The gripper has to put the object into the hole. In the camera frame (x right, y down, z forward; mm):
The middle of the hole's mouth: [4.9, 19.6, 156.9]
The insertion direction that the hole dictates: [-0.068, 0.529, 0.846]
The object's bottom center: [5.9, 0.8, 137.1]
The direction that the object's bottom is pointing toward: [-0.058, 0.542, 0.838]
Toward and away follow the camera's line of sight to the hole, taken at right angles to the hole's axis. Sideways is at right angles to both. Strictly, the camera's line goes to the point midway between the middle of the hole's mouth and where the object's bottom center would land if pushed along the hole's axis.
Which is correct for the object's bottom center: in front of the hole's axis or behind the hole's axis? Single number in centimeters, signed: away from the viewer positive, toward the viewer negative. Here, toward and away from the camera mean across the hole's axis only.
0.51
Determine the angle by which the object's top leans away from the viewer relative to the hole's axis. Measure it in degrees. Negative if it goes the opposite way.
1
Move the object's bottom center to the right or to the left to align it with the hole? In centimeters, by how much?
Right, 0.19 cm
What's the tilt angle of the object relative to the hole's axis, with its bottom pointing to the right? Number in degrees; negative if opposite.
1
